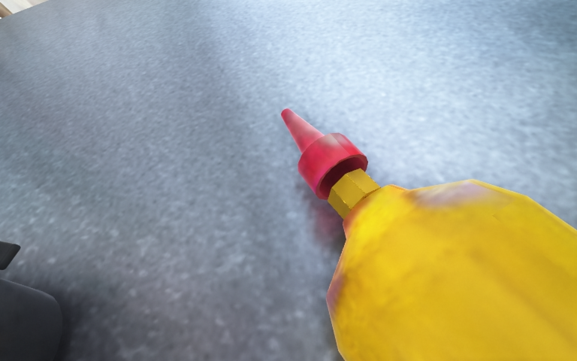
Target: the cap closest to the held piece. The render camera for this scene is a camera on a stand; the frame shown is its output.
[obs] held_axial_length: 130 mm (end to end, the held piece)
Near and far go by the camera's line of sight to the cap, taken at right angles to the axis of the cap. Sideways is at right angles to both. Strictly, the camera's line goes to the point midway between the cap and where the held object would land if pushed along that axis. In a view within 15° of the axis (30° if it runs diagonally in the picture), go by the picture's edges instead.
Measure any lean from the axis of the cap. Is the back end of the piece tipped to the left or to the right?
right
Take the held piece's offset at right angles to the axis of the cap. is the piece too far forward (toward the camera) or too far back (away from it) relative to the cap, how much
too far back, 2.1 mm
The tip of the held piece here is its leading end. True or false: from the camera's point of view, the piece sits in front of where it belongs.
False
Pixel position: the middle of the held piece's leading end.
[347, 187]
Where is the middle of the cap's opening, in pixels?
[341, 177]
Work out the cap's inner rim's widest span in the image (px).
54 px
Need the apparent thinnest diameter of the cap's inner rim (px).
26 px
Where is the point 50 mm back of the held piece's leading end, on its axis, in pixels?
[489, 334]
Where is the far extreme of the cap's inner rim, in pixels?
[349, 187]
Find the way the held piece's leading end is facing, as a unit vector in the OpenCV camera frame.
[-0.52, -0.64, 0.57]
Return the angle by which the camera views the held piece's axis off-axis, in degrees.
63°
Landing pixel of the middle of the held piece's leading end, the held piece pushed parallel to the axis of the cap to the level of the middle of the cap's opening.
[342, 181]
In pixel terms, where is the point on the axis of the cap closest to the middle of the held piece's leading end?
[346, 183]
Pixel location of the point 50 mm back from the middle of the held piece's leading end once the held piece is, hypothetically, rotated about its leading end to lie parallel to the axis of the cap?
[475, 345]
